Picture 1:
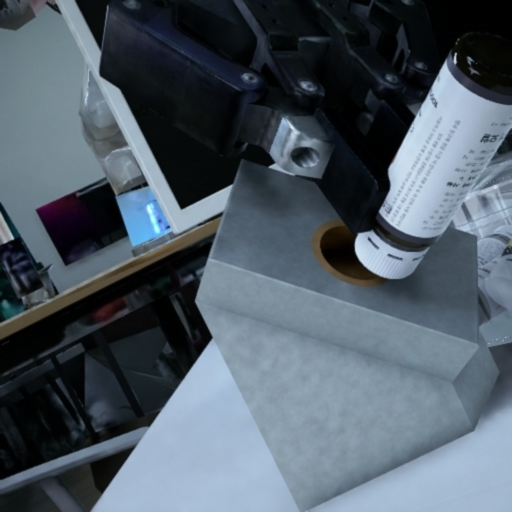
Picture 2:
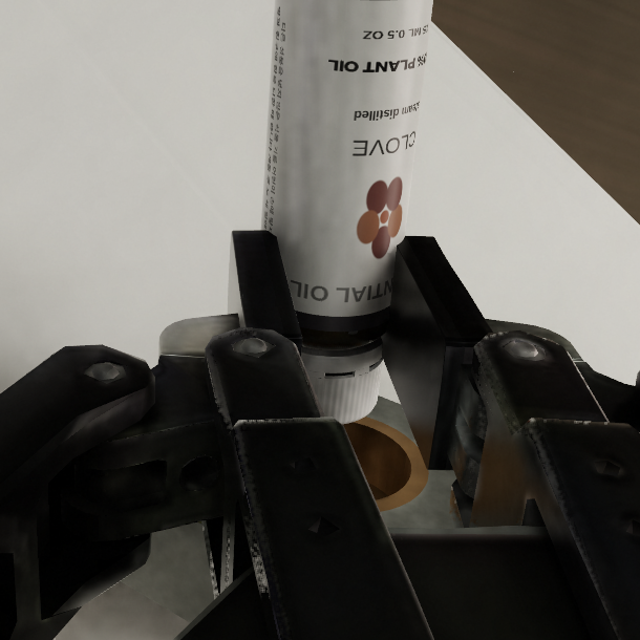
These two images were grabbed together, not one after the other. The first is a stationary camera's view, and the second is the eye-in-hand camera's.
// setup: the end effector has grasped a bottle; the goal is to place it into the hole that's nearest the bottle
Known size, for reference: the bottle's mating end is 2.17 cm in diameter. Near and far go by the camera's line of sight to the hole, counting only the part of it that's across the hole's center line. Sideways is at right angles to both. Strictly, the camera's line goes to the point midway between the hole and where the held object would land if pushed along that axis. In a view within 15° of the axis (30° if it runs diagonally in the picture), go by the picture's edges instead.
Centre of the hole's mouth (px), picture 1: (354, 252)
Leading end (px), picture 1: (384, 255)
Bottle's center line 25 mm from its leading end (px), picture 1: (415, 201)
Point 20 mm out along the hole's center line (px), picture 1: (375, 210)
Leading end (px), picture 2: (317, 395)
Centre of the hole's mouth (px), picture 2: (340, 458)
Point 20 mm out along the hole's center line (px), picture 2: (352, 358)
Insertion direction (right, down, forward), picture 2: [-0.04, 0.92, 0.40]
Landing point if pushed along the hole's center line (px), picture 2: (313, 428)
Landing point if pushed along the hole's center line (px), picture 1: (376, 269)
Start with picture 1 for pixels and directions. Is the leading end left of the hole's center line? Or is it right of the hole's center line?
Right
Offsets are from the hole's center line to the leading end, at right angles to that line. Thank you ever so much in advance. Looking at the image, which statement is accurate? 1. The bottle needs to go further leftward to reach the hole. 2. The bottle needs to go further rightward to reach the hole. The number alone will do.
1
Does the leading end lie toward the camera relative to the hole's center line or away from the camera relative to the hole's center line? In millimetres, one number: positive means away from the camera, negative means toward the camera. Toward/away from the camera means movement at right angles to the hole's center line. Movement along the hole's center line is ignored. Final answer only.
-3
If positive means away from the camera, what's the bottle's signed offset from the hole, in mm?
-3 mm
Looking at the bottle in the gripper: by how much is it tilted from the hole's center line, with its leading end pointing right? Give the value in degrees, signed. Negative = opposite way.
-1
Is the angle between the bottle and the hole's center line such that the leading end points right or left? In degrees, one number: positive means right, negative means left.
-1
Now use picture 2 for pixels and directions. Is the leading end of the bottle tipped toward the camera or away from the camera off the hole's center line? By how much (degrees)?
0°
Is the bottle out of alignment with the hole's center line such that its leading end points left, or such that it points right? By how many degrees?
1° right
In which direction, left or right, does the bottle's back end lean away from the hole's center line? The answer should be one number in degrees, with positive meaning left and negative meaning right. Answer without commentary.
1
